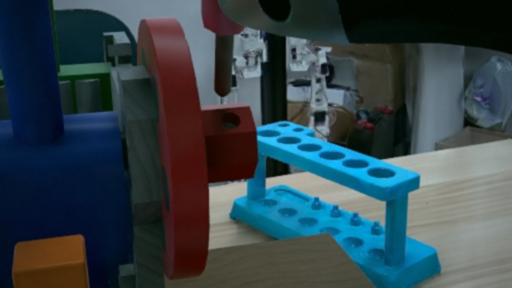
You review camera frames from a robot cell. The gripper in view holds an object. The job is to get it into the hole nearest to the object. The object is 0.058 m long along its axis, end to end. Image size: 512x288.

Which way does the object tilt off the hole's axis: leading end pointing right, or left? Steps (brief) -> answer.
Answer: Leading end at (222, 93)
30 mm back along its center line: (225, 20)
If it were straight, that would be at (234, 20)
The difference has a component of 8.9 px left
At about 3.85 px/mm, that's 8.9 / 3.85 = 2.3 mm
Its rear end leans asin(2.3 / 30) = 4° that way, so its leading end points right
Final answer: Right
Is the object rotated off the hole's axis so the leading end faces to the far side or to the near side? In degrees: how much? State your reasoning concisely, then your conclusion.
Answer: If it were straight, the object would be seen about 40° from end-on
It's seen about 39° from end-on
Its rear end leans 40 - 39 = 1° to the near side, so its leading end points to the far side
Final answer: Far side, 1°
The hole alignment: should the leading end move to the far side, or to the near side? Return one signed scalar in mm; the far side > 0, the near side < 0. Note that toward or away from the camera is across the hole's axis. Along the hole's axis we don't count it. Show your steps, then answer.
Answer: Leading end at (222, 93), hole at (230, 120)
Gap along the axis ≈ 1.3 mm
Pushed straight in, it lands at (222, 95)
Its miss has a component of 22.8 px to the far side
Scale that way ≈ 2.67 px/mm
Offset = 22.8 / 2.67 = 8.5 mm
Final answer: -8.5
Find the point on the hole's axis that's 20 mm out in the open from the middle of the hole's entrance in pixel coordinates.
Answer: (238, 75)
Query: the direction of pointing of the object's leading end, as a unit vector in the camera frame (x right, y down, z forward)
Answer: [-0.06, 0.57, 0.82]
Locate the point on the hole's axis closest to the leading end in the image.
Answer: (230, 117)
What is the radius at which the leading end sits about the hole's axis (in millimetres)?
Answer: 9.3 mm
